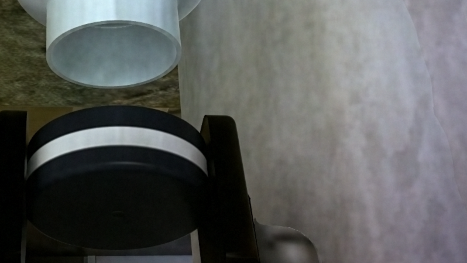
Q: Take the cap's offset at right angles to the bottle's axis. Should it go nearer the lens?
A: Yes
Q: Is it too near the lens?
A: No
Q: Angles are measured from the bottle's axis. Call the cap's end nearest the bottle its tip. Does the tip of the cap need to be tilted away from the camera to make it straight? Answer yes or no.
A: no
